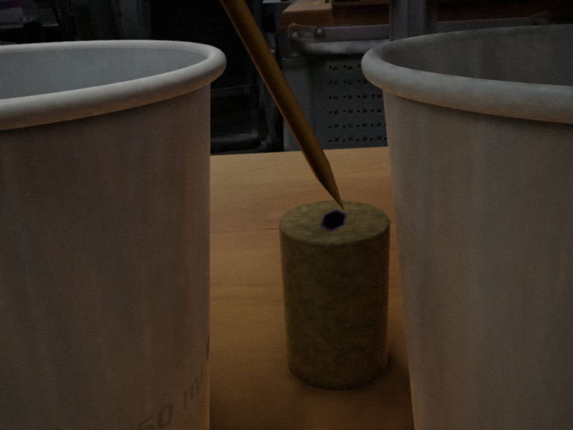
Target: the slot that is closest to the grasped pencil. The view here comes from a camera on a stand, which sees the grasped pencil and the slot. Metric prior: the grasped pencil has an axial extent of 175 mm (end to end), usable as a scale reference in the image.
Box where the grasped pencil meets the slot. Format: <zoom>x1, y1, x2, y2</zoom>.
<zoom>250, 60, 440, 250</zoom>
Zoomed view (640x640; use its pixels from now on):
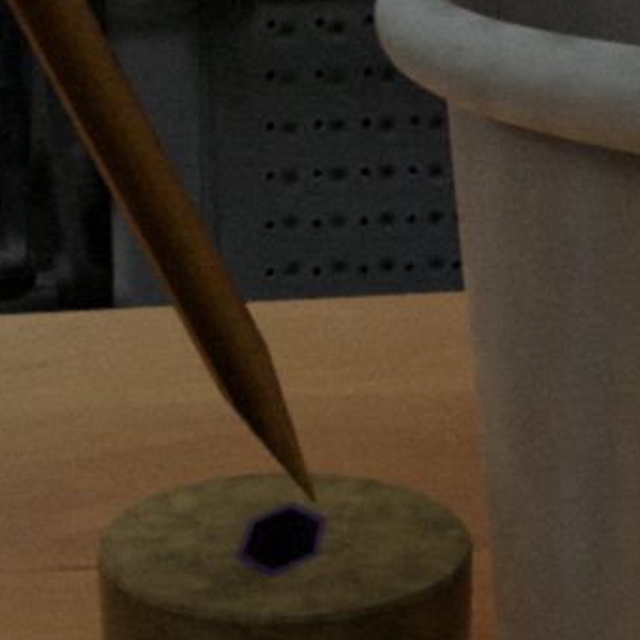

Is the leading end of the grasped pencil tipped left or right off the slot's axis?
Right
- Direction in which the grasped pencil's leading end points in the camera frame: [0.45, 0.76, 0.47]
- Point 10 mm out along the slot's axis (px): (281, 437)
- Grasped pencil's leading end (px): (314, 500)
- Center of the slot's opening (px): (283, 537)
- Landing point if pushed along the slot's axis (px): (315, 535)
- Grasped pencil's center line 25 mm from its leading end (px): (198, 282)

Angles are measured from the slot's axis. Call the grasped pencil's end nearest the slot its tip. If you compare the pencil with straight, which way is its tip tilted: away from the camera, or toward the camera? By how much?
Away from the camera, 11.1 degrees

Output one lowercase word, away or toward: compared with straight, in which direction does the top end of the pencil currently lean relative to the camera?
toward
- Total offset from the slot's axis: 3.1 mm
